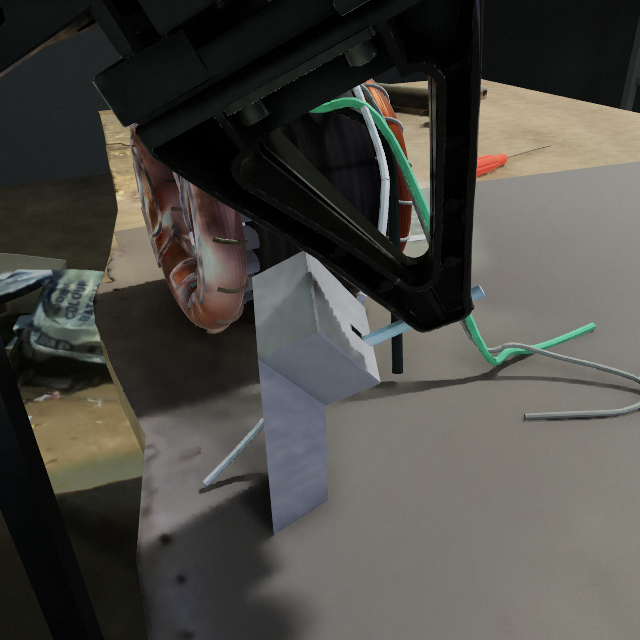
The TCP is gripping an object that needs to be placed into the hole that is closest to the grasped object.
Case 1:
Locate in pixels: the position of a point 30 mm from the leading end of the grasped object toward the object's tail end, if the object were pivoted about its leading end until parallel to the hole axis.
[477, 293]

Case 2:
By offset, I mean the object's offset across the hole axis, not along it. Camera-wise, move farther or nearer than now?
Farther

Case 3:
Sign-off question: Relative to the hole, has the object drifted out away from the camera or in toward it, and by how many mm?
In toward the camera, 4 mm

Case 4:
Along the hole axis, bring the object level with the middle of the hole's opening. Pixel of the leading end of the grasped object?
[356, 345]

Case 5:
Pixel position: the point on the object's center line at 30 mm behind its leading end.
[476, 293]

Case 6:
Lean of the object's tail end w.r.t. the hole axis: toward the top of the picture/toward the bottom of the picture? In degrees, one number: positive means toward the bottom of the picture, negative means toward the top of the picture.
0

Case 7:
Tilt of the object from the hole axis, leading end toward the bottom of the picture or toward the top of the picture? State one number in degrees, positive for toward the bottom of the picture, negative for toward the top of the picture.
0

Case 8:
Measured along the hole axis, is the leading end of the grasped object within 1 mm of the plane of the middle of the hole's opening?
No

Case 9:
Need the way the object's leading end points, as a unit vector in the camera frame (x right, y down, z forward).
[-0.84, 0.40, 0.36]

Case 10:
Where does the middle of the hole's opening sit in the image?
[356, 332]

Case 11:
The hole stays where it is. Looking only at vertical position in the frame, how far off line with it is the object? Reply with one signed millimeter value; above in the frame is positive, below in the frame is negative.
-3 mm

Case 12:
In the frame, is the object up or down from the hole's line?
It's down from the line in the frame.

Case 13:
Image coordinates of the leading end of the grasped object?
[366, 341]

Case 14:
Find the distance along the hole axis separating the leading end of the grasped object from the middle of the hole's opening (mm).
3 mm
